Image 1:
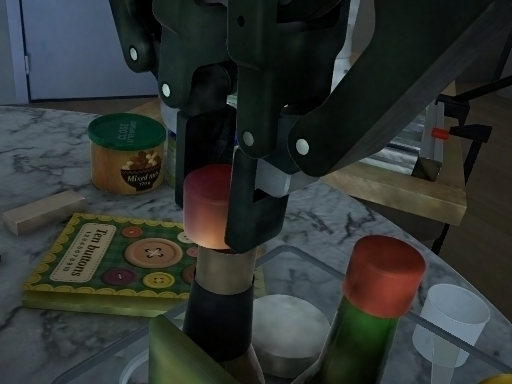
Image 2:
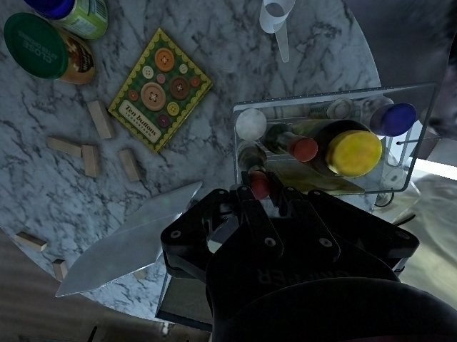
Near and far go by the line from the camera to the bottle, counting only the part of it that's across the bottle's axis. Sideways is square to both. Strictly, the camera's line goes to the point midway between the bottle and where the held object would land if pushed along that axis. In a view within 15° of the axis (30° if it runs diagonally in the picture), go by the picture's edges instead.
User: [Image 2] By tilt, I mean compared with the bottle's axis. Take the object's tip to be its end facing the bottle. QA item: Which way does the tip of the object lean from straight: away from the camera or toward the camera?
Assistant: The tip leans 6° toward the camera.
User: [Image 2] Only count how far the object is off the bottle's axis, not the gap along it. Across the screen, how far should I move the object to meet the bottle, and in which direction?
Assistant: 4.2 mm to the right
